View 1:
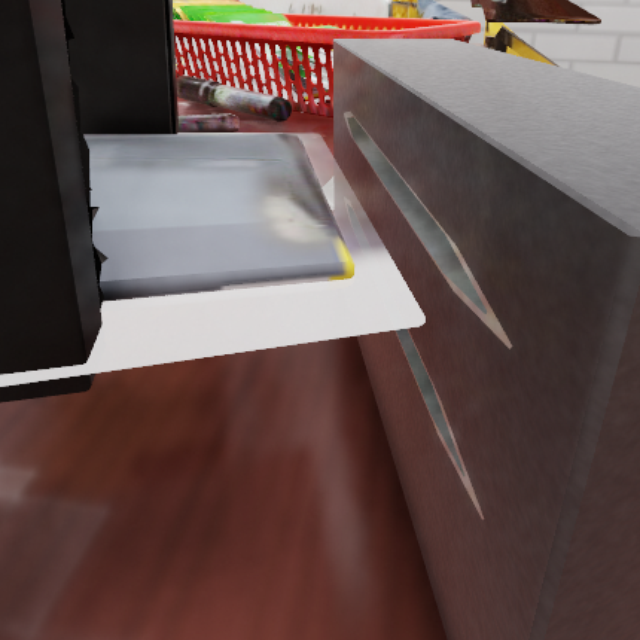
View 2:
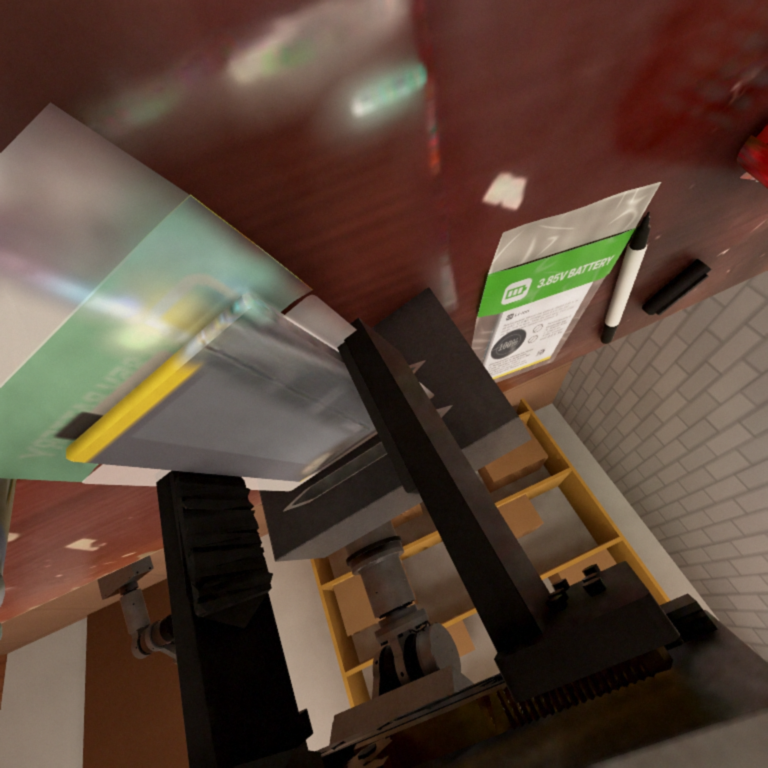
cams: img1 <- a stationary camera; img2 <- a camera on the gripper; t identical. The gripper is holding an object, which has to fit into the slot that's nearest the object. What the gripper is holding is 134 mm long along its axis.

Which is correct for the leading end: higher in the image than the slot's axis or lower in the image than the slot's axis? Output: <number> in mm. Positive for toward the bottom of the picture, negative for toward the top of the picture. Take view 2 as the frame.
-5.9
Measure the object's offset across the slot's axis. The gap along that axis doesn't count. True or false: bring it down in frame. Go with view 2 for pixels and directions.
True
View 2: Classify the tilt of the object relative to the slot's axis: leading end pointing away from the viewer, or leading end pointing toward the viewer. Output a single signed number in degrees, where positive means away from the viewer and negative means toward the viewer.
0
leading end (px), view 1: (355, 190)
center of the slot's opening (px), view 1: (387, 174)
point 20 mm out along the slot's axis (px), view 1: (282, 181)
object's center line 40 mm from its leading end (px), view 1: (136, 202)
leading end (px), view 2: (360, 445)
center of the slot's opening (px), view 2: (362, 461)
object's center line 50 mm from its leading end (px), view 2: (280, 424)
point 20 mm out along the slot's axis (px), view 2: (338, 452)
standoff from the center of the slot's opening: 5.4 mm
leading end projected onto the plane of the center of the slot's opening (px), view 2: (366, 448)
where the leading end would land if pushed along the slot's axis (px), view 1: (381, 188)
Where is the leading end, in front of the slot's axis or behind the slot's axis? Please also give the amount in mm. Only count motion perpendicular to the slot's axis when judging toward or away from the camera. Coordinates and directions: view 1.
behind, 5.3 mm
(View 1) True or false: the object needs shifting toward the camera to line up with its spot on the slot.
True
